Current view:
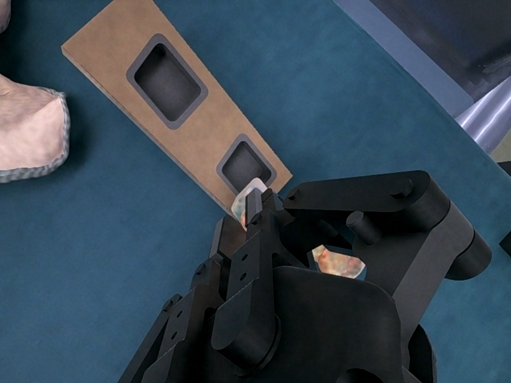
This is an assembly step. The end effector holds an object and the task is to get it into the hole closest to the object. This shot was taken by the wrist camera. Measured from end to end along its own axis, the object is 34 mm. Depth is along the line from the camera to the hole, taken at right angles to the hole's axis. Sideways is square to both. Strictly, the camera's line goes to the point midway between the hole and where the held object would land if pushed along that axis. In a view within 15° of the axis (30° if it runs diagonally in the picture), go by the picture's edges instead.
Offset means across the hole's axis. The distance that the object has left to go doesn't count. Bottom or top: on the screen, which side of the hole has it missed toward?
bottom

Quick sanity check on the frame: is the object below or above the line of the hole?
Below

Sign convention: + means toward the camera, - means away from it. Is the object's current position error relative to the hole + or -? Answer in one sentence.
The error is -.

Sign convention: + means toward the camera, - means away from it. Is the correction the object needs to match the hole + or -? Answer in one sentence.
The correction is +.

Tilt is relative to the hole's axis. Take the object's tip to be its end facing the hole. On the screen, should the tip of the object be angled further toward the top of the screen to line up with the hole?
No

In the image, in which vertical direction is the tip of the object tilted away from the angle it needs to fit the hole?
Up

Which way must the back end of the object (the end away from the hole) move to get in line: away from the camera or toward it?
Away from the camera

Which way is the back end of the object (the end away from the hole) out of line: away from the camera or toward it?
Toward it

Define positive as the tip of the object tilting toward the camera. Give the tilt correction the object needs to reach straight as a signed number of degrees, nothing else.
28
